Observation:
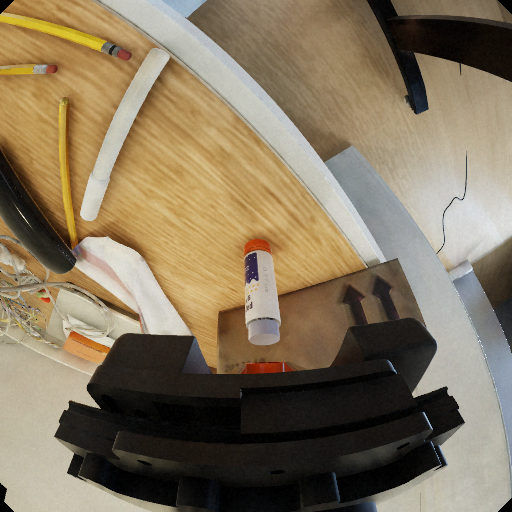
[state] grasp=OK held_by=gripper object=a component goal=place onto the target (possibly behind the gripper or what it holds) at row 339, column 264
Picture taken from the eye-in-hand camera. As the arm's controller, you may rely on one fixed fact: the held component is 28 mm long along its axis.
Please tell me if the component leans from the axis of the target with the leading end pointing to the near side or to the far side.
near side
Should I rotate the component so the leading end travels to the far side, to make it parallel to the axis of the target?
yes
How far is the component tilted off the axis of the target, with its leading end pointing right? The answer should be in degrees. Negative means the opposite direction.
+1.5
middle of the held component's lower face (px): (265, 362)
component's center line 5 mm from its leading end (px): (265, 369)
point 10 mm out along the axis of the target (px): (265, 353)
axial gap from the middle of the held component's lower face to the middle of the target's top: 17.1 mm
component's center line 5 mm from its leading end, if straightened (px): (265, 369)
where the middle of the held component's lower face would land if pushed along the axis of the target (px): (264, 339)
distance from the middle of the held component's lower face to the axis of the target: 0.1 mm
